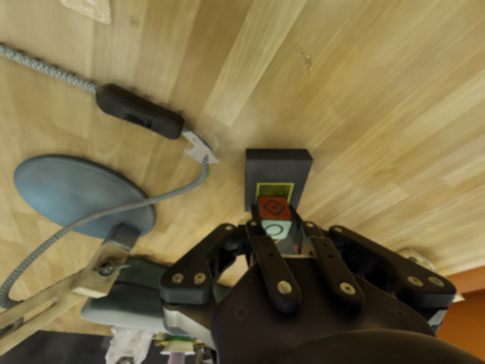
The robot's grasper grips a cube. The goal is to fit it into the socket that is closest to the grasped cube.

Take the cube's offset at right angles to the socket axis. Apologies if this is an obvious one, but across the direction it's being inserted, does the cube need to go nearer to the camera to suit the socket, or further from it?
nearer
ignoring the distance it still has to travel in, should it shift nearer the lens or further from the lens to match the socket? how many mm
nearer the lens, 5.9 mm
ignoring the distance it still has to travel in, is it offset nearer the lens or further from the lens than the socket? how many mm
further from the lens, 5.9 mm
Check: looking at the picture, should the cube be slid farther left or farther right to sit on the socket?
Farther right
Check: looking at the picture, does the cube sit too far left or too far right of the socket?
Too far left
